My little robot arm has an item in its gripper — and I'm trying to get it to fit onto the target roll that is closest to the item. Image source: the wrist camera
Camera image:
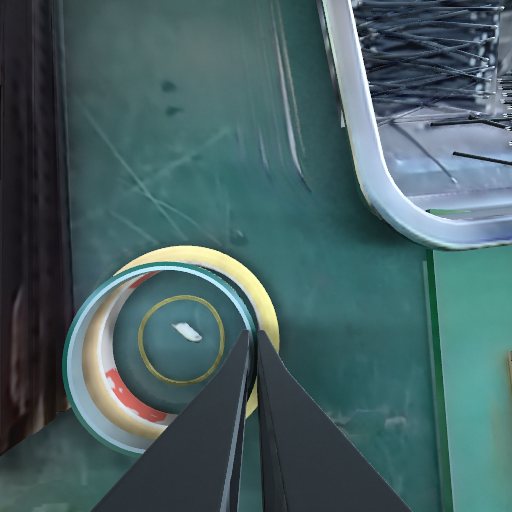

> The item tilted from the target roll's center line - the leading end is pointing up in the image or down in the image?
Up
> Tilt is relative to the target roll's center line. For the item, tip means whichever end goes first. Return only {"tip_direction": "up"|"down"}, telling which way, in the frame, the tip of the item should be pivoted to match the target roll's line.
{"tip_direction": "down"}
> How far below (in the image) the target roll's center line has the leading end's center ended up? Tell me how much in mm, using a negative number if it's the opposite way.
3.4
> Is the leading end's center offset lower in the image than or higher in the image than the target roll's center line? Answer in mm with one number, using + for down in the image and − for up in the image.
3.4
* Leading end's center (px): (167,352)
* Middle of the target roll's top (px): (182,341)
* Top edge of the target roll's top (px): (186,245)
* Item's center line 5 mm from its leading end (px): (164,356)
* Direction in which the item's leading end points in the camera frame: [-0.07, 0.08, 0.99]
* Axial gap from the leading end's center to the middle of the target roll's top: 4.7 mm
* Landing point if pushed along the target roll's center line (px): (170,349)
